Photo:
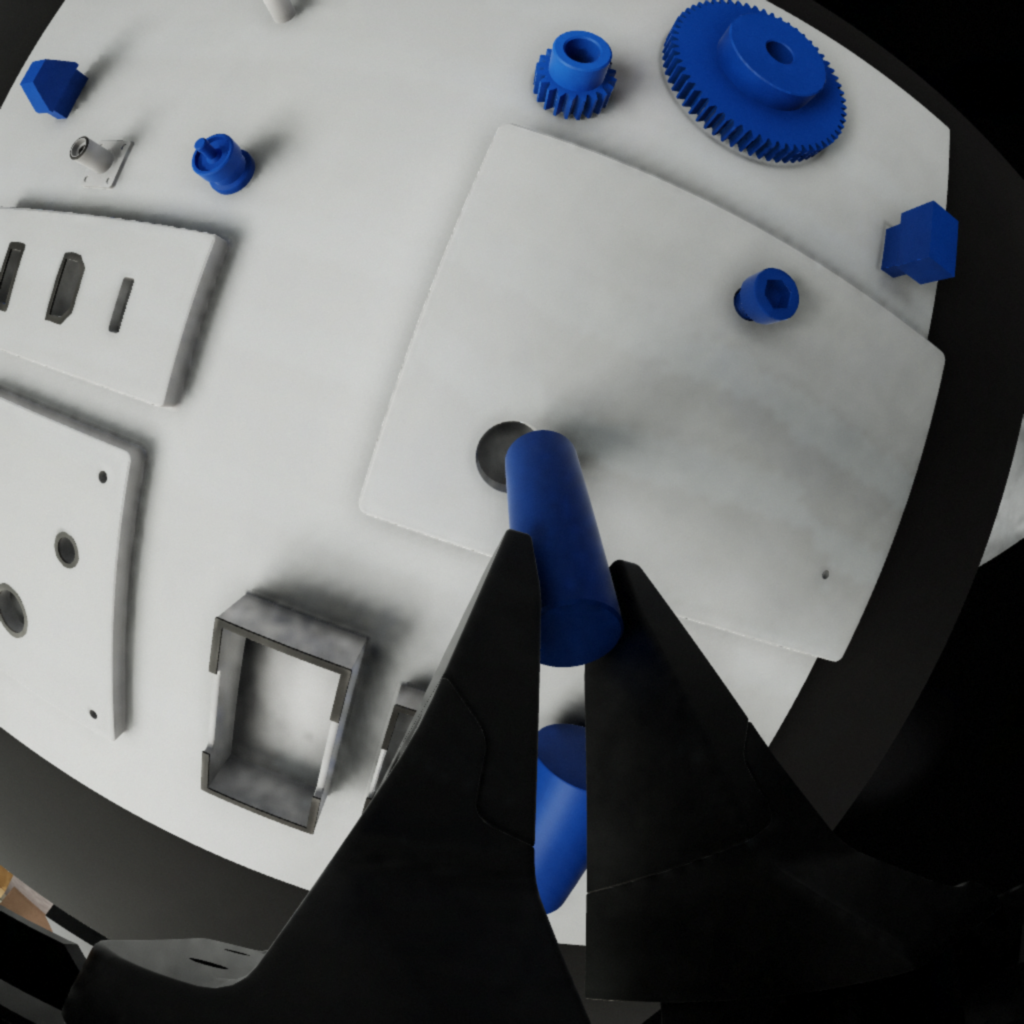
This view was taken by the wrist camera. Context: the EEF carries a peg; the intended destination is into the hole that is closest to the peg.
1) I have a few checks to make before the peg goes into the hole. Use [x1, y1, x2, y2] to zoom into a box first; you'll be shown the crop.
[340, 240, 730, 630]
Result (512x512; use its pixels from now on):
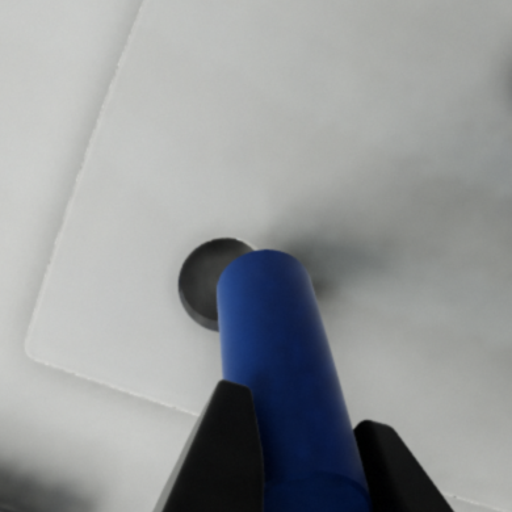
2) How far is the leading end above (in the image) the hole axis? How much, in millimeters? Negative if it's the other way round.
-0.3
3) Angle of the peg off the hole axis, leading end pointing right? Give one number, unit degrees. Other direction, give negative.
0
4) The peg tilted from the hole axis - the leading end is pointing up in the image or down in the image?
up
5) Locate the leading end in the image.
(264, 290)
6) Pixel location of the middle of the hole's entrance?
(226, 285)
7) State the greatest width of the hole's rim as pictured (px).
95 px
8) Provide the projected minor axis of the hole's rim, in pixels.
92 px
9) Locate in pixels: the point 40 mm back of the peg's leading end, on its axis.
(293, 462)
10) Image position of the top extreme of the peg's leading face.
(266, 248)
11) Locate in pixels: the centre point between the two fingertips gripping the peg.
(279, 426)
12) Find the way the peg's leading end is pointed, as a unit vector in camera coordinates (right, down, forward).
[-0.05, -0.61, 0.79]
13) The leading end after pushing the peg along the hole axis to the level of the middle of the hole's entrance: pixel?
(260, 286)
